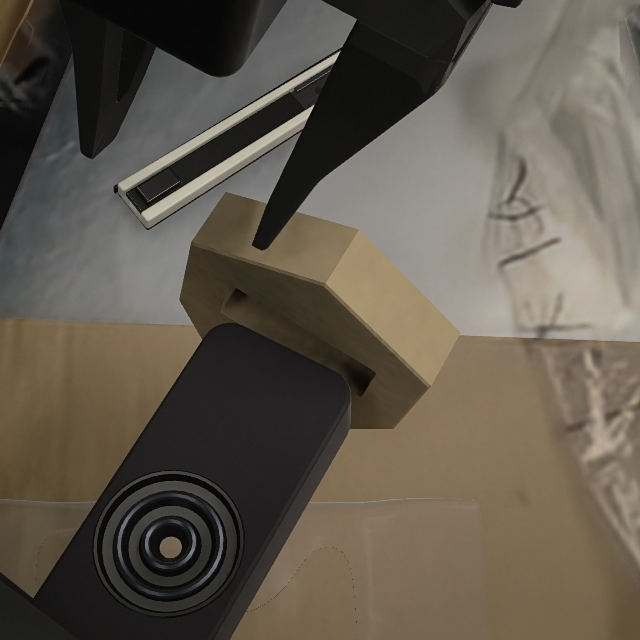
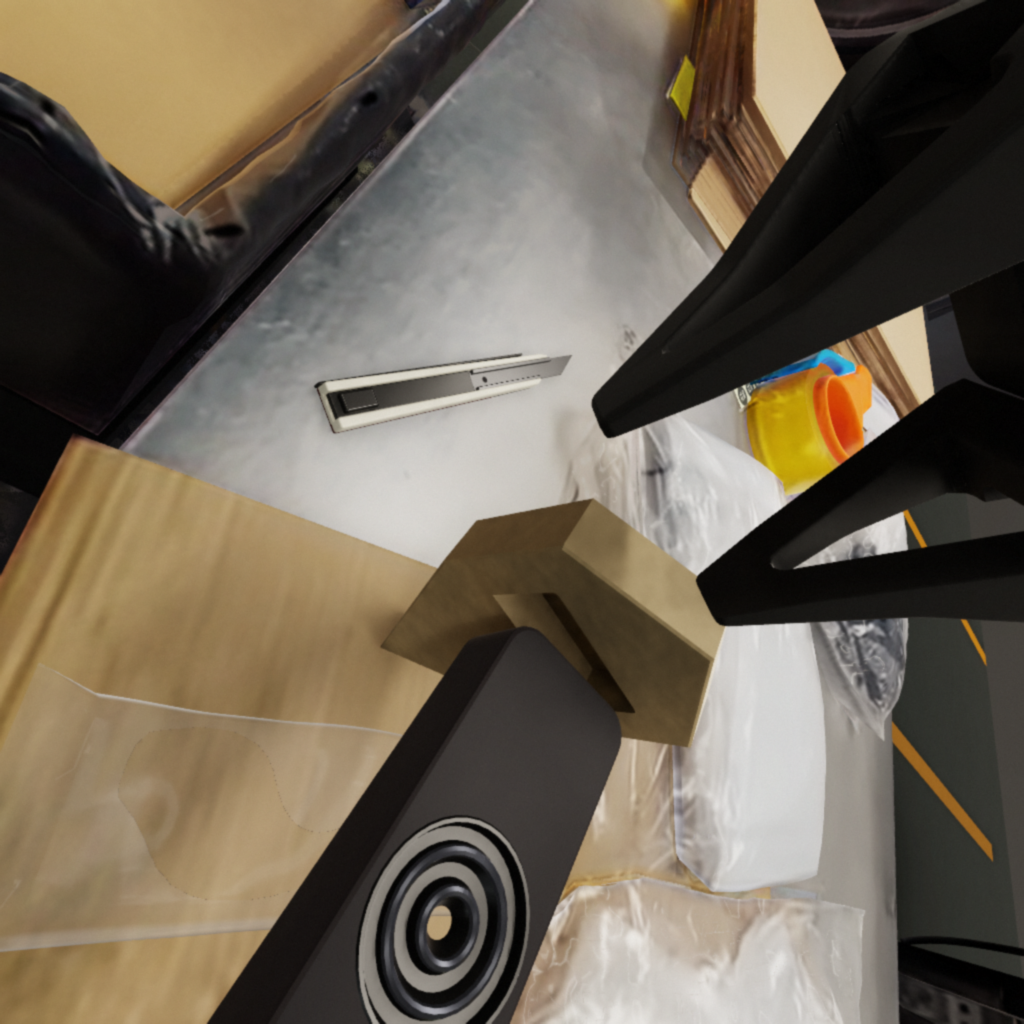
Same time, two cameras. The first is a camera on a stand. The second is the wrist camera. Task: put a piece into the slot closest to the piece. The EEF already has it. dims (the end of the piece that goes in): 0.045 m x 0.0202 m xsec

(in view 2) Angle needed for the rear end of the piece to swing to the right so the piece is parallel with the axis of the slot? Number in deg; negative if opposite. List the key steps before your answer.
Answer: Leading end at (555, 672)
50 mm back along its center line: (459, 856)
If it were straight, that would be at (456, 854)
The difference has a component of 3.7 px to the right
At about 4.72 px/mm, that's 3.7 / 4.72 = 0.8 mm
Its rear end leans asin(0.8 / 50) = 1° that way, so its leading end points to the left
So: -1
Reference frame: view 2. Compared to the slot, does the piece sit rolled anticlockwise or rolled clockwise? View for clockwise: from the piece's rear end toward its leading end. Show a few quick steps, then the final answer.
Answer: Across its leading end, its midline runs from (510, 626) to (597, 717)
Matched to the slot, that would run from (520, 624) to (586, 716)
So it's rolled about 12° anticlockwise
So: anticlockwise
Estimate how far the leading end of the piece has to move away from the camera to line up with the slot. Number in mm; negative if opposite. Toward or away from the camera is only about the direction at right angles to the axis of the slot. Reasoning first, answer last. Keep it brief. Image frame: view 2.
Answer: View 2: leading end at (555, 672), slot at (565, 655)
View 1: leading end at (291, 361), slot at (296, 341)
Let g be the gap along the axis, d the offset away from view 2's camera, and s the offset to the right in view 2
s ≈ -0.3 mm
In view 2 it looks 5.5 mm out along the axis: 0.87 g + 0.5 d = 5.5
In view 1 it looks 1.5 mm across the axis (right is positive): 0.71 d + 0.7 s = 1.5
Solving: g = 4.9 mm, d = 2.4 mm
So: -2.4
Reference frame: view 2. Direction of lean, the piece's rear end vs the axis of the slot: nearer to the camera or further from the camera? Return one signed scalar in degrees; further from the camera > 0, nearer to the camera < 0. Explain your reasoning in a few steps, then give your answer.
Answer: Leading end at (555, 672)
50 mm back along its center line: (459, 856)
If it were straight, that would be at (456, 854)
The difference has a component of 0.8 px nearer to the camera
At about 0.95 px/mm, that's 0.8 / 0.95 = 0.8 mm
Its rear end leans asin(0.8 / 50) = 1° that way, so its leading end points further from the camera
So: -1
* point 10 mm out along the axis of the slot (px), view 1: (278, 370)
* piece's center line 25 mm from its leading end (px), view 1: (245, 434)
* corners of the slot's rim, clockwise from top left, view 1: (228, 283), (378, 373), (360, 397), (219, 312)
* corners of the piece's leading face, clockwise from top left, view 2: (488, 631), (534, 619), (623, 715), (572, 718)
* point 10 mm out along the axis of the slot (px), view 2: (549, 684)
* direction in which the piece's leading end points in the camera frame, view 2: [0.46, -0.62, 0.64]
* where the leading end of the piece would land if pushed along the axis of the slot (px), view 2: (562, 658)
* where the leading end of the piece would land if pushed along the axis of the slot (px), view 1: (299, 346)
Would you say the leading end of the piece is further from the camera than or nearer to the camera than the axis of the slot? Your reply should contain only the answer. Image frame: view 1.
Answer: further
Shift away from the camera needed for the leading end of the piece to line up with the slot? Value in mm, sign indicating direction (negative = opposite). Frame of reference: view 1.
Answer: -1.9
